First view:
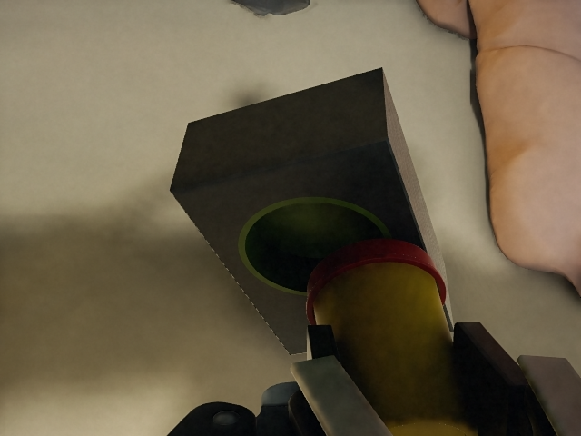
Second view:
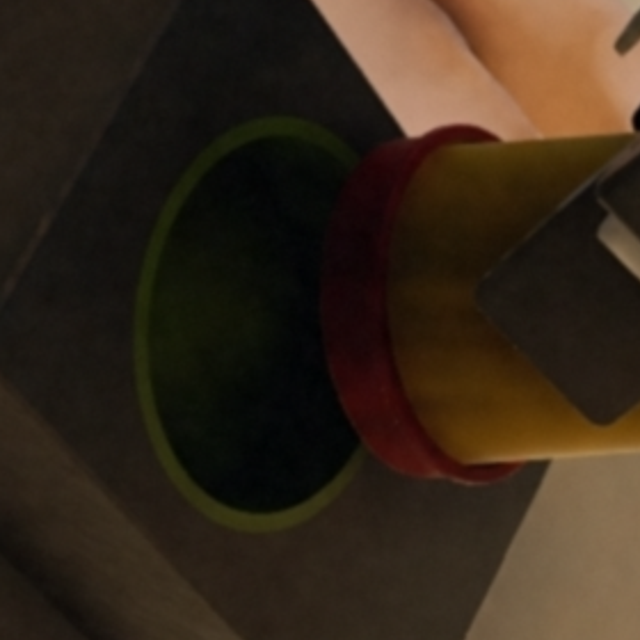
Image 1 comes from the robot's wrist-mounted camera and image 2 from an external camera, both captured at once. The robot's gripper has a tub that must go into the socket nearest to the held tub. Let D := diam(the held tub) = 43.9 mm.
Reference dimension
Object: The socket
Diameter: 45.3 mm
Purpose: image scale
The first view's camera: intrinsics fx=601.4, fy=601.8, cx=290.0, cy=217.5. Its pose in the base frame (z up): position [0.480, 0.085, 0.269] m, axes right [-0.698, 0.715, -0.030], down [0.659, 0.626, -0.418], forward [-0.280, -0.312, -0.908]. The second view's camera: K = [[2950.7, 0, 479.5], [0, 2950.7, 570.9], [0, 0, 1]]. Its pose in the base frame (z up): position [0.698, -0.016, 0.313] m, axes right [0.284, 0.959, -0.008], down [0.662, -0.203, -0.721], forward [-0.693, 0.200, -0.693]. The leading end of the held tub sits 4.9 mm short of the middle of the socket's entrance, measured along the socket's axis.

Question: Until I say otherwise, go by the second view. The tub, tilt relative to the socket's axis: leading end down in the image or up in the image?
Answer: down

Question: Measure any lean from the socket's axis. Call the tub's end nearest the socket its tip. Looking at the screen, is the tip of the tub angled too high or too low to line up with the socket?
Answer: Too low

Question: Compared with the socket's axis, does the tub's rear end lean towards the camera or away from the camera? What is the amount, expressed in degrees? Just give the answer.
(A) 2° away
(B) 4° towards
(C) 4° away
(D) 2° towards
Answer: C

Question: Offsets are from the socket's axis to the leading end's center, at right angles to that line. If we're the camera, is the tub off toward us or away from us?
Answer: away from us

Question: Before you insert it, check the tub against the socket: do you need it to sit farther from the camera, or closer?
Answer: Closer
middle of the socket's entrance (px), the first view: (315, 251)
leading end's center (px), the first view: (371, 282)
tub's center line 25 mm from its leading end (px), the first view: (385, 347)
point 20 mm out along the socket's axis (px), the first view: (313, 303)
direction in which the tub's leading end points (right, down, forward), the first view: [-0.08, -0.68, 0.73]
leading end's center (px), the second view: (413, 308)
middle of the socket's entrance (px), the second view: (276, 326)
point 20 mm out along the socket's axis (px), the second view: (408, 339)
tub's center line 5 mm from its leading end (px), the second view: (447, 306)
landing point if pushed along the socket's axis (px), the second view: (382, 306)
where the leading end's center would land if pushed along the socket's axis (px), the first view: (370, 270)
